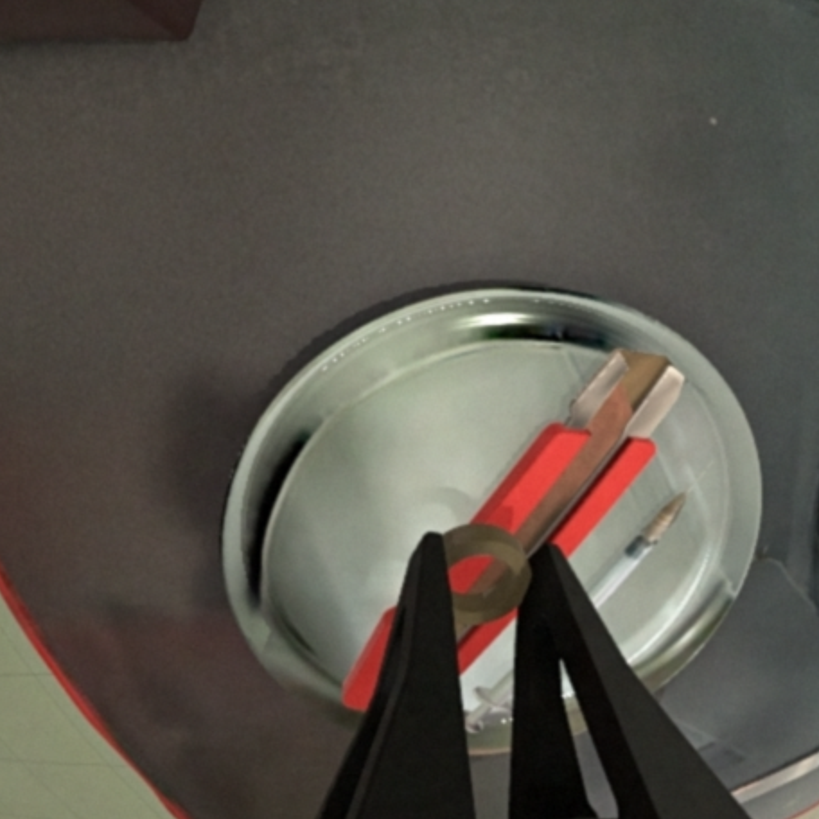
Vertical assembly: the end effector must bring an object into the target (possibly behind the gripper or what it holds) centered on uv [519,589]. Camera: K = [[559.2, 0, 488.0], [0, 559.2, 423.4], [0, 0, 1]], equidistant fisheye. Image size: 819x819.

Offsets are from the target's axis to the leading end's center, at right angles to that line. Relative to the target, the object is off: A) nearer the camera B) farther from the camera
A
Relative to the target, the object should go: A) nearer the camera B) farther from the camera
B
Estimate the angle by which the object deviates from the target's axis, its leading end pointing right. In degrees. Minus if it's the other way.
1
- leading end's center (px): (473, 566)
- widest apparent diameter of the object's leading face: 105 px
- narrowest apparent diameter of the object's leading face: 81 px
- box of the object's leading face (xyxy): [420, 522, 524, 605]
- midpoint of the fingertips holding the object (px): (483, 549)
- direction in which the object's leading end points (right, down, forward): [-0.18, -0.38, 0.91]
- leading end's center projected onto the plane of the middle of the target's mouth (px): (464, 537)
